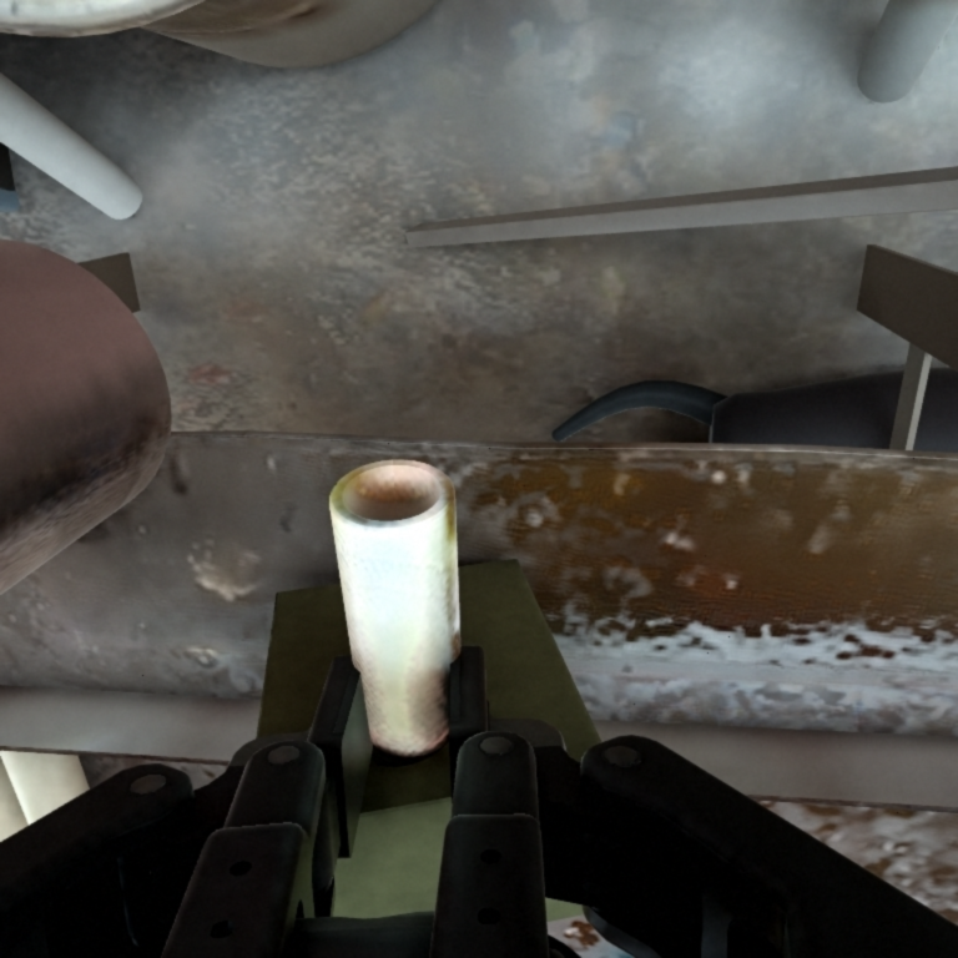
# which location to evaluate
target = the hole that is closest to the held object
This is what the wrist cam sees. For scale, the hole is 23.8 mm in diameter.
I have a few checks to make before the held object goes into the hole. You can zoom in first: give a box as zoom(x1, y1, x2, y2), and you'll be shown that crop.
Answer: zoom(100, 350, 560, 810)
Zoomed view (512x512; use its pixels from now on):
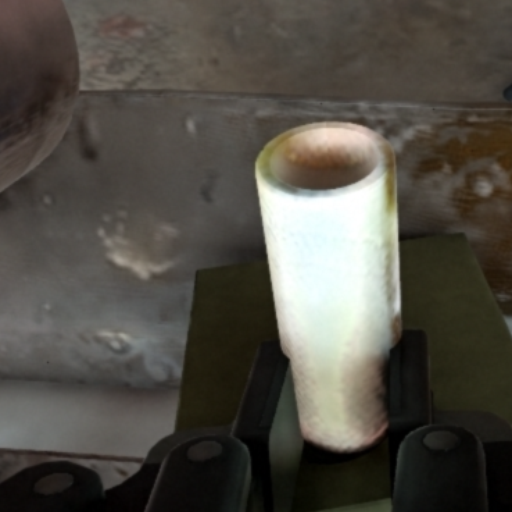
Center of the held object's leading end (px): [347, 406]
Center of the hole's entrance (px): [334, 420]
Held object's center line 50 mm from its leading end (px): [329, 205]
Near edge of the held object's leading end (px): [354, 454]
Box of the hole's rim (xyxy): [274, 381, 394, 464]
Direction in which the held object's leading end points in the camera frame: [0.01, 0.83, 0.55]
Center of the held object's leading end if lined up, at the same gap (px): [333, 408]
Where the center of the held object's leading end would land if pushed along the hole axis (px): [349, 418]

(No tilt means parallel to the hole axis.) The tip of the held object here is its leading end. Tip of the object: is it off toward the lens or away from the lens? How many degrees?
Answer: Away from the lens, 11°

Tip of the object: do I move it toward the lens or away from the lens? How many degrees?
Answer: Toward the lens, 11°

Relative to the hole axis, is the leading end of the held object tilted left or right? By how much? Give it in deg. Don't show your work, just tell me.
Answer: Left, 1°
